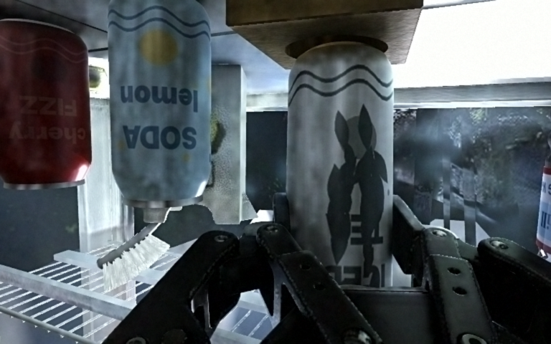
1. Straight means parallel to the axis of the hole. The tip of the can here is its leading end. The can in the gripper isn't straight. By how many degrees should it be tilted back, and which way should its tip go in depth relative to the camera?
8°, tip toward the camera

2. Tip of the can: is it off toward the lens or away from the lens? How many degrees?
Away from the lens, 8°

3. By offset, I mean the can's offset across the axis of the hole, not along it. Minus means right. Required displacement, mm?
3 mm

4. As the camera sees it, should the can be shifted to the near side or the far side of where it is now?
the far side

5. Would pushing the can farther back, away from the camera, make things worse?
No

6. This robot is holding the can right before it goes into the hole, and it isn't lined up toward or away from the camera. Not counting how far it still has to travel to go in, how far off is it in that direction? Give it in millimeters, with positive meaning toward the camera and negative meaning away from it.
+4 mm
